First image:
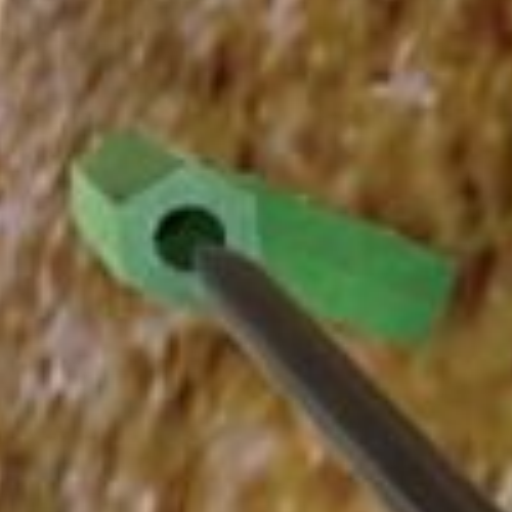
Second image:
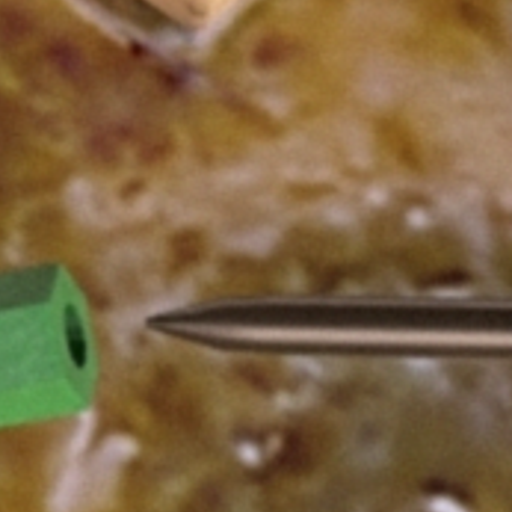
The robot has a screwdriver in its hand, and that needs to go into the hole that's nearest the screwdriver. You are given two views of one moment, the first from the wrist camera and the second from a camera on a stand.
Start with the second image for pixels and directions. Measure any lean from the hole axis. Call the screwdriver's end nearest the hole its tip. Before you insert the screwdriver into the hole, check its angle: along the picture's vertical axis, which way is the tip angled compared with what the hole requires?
Up
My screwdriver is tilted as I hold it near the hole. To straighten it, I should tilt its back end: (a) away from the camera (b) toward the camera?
b
